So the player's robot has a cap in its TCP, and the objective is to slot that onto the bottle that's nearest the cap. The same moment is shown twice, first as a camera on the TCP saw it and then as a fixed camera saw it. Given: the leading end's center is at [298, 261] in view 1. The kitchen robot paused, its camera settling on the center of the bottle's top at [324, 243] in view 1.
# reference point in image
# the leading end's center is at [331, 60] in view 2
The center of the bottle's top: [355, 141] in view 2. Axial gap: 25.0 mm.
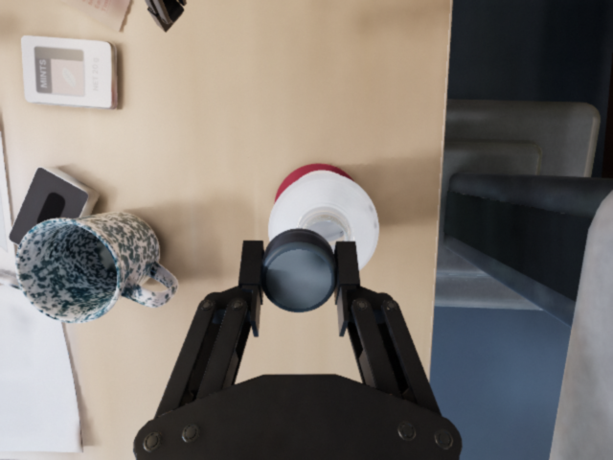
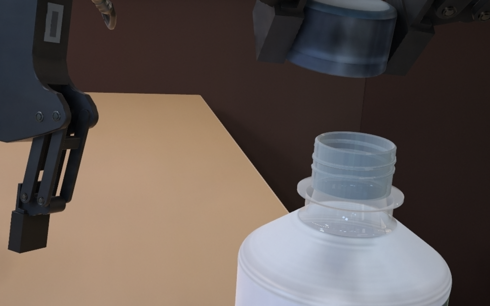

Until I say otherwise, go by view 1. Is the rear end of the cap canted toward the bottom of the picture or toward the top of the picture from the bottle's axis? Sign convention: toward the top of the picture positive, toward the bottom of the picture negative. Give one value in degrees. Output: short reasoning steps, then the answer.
Leading end at [298, 261]
10 mm back along its center line: [298, 271]
If it were straight, that would be at [297, 268]
The difference has a component of 3.4 px toward the bottom of the picture
At about 2.39 px/mm, that's 3.4 / 2.39 = 1.4 mm
Its rear end leans asin(1.4 / 10) = 8° that way, so its leading end points toward the top of the picture
Final answer: -8
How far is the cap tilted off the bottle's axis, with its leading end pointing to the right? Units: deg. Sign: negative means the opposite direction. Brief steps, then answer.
Leading end at [298, 261]
10 mm back along its center line: [298, 271]
If it were straight, that would be at [297, 268]
The difference has a component of 1.4 px to the right
At about 2.47 px/mm, that's 1.4 / 2.47 = 0.6 mm
Its rear end leans asin(0.6 / 10) = 3° that way, so its leading end points to the left
Final answer: -3
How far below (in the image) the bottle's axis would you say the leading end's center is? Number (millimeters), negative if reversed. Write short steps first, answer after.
Leading end at [298, 261], bottle at [324, 243]
Gap along the axis ≈ 25.0 mm
Pushed straight on, it lands at [301, 248]
Its miss has a component of 5.7 px toward the bottom of the picture
Scale that way ≈ 1.96 px/mm
Offset = 5.7 / 1.96 = 2.9 mm
Final answer: 2.9
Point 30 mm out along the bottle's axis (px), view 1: [325, 258]
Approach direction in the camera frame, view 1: [0.04, -0.18, 0.98]
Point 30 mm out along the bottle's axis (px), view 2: [366, 42]
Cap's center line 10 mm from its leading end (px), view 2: [338, 26]
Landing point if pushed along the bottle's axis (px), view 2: [323, 144]
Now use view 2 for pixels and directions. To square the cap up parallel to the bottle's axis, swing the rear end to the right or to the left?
Left
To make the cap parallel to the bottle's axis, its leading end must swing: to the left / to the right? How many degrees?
6° right
